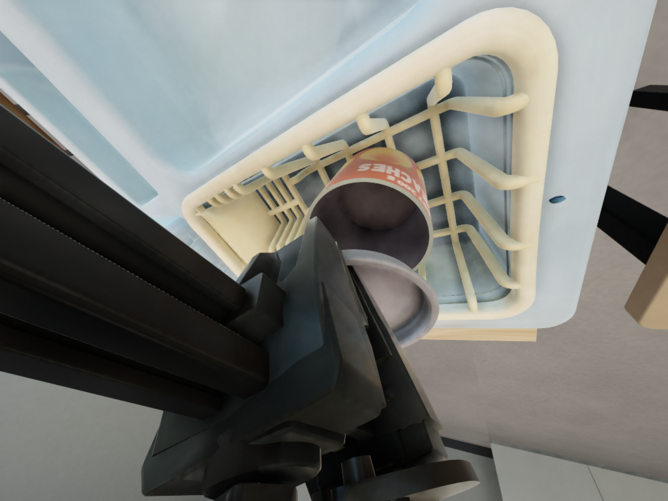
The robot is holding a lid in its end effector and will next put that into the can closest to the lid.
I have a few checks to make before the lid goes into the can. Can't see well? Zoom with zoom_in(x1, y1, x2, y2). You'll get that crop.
zoom_in(250, 160, 540, 450)
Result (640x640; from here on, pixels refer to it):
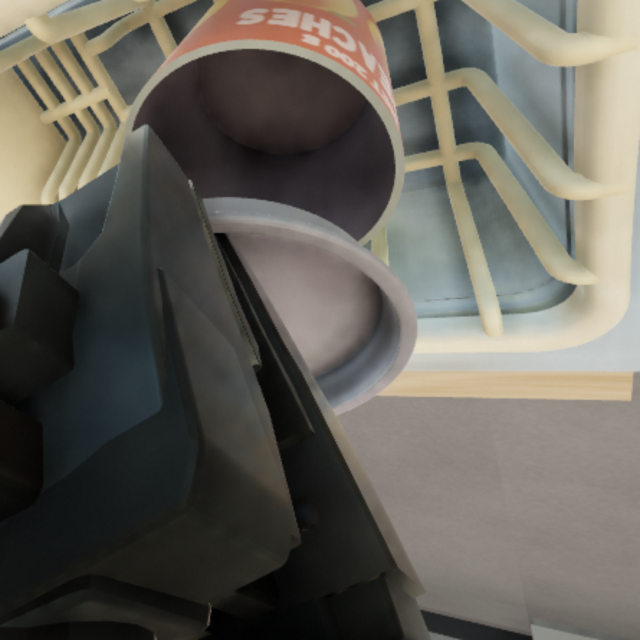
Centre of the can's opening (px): (252, 176)
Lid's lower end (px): (226, 312)
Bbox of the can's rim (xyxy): [130, 49, 395, 266]
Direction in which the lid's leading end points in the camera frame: [0.07, -0.63, 0.77]
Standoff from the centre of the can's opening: 29.5 mm
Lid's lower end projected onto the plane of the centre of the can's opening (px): (251, 215)

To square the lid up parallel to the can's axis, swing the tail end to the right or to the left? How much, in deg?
Left, 12°

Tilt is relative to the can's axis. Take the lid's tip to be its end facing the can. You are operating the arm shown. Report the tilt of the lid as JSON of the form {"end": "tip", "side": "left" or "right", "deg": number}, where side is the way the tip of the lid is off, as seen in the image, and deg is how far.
{"end": "tip", "side": "left", "deg": 12}

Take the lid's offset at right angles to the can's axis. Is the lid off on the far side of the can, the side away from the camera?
Yes

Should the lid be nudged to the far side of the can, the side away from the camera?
No

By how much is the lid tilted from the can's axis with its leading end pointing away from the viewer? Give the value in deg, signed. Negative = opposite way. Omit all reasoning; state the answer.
3

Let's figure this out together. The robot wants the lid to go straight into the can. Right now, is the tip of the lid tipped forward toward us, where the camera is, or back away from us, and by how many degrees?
Back away from us, 3 degrees.
